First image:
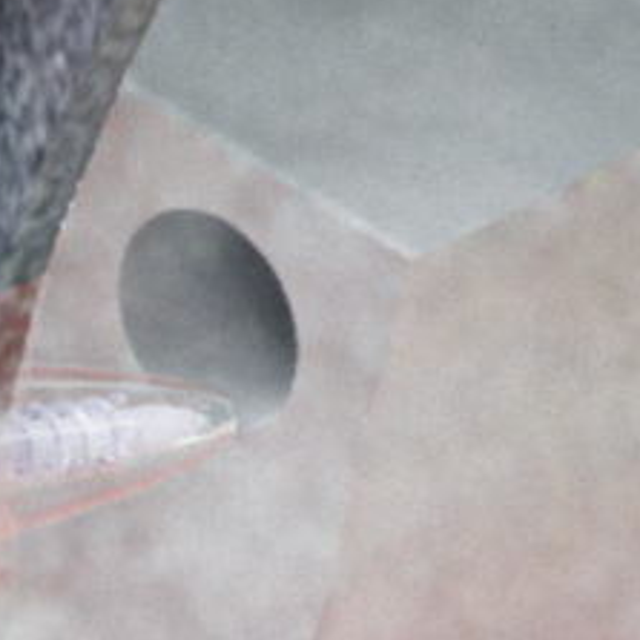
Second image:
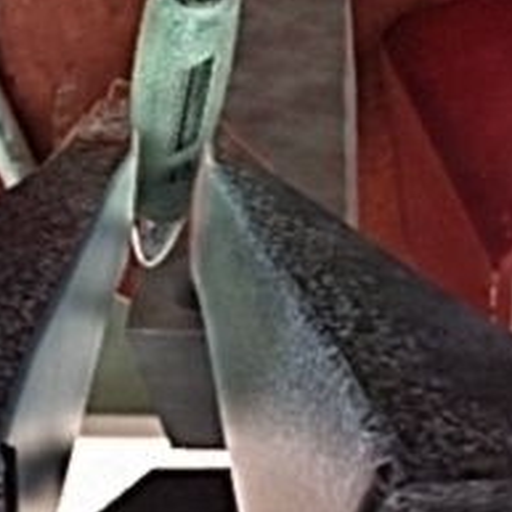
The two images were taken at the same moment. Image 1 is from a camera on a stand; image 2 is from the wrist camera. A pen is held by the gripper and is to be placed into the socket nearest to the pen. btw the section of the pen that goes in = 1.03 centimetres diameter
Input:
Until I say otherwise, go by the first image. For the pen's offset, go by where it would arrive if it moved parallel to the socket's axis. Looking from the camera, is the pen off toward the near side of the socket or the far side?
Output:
Near side
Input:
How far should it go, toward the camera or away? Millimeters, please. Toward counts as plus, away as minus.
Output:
-5.5 mm
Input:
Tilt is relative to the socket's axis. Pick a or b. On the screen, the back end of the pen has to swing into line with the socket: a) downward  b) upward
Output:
a
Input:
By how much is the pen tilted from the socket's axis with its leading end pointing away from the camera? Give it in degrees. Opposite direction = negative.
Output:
-8
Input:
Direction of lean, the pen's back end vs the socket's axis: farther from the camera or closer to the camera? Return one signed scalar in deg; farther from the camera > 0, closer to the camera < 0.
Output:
8
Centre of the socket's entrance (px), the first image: (206, 321)
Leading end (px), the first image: (223, 418)
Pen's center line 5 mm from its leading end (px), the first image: (136, 430)
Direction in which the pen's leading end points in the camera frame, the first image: [0.91, -0.13, 0.40]
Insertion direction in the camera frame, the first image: [0.76, -0.37, 0.54]
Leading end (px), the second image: (148, 258)
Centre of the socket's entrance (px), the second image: (202, 280)
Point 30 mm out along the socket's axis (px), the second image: (168, 148)
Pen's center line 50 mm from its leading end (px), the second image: (188, 28)
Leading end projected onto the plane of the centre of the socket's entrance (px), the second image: (156, 285)
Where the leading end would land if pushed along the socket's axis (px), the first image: (316, 371)
